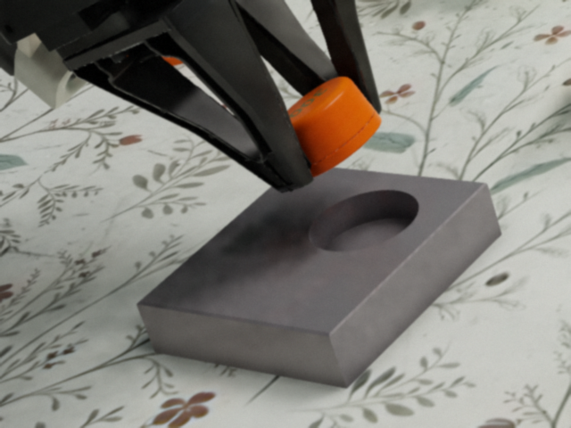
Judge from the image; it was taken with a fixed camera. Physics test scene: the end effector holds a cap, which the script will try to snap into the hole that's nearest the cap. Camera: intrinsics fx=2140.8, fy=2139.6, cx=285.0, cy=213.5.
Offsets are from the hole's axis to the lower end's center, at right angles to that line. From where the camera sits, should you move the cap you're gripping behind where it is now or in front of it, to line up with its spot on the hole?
Behind

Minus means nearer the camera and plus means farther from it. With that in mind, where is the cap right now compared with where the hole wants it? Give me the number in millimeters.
-2.1 mm

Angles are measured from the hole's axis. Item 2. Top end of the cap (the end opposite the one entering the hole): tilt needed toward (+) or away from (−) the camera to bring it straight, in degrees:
12°

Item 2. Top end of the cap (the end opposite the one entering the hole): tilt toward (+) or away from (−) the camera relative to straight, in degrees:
-12°

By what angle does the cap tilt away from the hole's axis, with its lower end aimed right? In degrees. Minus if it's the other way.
19

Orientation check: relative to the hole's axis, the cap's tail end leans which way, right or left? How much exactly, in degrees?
left, 19°

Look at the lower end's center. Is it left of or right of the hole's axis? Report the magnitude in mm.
right, 0.6 mm

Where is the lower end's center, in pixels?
(342, 147)

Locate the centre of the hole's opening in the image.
(363, 220)

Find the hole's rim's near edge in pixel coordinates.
(371, 246)

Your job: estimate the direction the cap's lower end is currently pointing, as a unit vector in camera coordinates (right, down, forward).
[0.59, 0.77, 0.24]

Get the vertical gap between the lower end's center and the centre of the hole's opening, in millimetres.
27.4 mm

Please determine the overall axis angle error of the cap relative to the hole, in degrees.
22°
